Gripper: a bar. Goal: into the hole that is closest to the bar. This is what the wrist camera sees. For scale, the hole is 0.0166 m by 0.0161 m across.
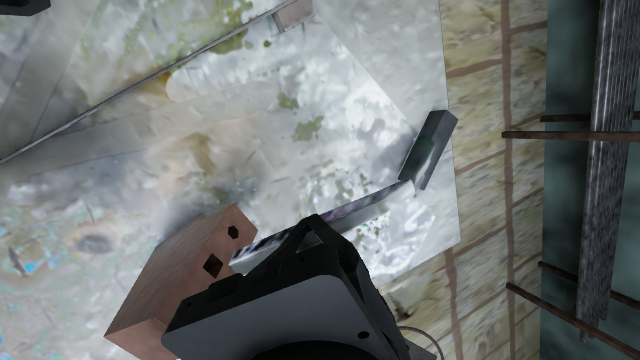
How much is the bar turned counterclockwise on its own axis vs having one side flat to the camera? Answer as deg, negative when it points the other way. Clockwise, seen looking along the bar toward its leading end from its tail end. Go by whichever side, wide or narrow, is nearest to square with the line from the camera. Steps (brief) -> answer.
Across its leading end, its midline runs from (230, 257) to (241, 270)
Square to the camera, that would run from (232, 255) to (239, 273)
So it's rolled about 34° counterclockwise
=> 34
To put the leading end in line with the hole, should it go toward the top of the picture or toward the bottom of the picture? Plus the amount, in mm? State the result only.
up, 6.2 mm
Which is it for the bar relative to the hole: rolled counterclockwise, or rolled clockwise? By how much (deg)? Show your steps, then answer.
Across its leading end, its midline runs from (230, 257) to (241, 270)
Matched to the hole, that would run from (230, 257) to (241, 270)
So it's rolled about 0°
=> 0 deg
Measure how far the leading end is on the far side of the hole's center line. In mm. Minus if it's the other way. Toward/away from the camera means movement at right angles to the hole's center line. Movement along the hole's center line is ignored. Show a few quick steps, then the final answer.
Leading end at (235, 264), hole at (213, 265)
Gap along the axis ≈ 32.2 mm
Pushed straight in, it lands at (207, 276)
Its miss has a component of 9.1 px to the near side
Scale that way ≈ 1.0 px/mm
Offset = 9.1 / 1.0 = 9.1 mm
=> -9.1
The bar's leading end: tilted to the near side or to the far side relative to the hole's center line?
near side
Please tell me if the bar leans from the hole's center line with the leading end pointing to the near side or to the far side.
near side
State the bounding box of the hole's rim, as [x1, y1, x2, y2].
[202, 252, 223, 279]
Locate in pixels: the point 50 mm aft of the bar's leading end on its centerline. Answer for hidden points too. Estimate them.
(290, 240)
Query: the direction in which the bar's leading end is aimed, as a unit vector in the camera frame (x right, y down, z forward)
[-0.89, 0.42, 0.19]
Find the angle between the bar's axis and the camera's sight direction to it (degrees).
55 deg
